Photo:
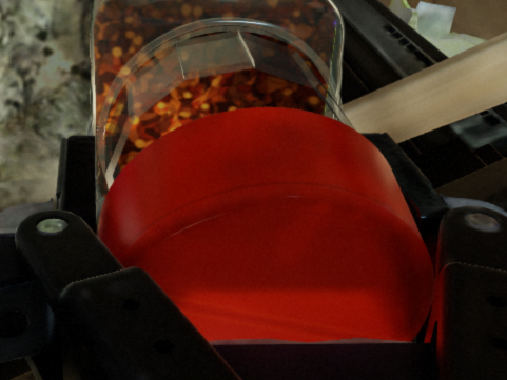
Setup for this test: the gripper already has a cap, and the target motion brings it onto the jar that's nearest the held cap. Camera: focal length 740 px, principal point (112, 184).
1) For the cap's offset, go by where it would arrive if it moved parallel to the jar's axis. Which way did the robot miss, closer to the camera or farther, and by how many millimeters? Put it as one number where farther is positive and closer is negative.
+5.6 mm

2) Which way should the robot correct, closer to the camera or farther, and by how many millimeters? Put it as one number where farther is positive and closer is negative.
-5.6 mm

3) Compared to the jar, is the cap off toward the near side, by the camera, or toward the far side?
Toward the far side, 5.6 mm.

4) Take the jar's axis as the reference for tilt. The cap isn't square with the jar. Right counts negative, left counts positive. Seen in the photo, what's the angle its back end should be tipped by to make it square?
-4°

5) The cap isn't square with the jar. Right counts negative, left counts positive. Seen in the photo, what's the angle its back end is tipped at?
4°

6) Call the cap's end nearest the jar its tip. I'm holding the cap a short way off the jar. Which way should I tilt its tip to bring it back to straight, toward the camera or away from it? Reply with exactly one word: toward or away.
away

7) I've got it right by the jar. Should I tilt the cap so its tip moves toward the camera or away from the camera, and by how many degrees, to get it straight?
Tip away from the camera, 11°
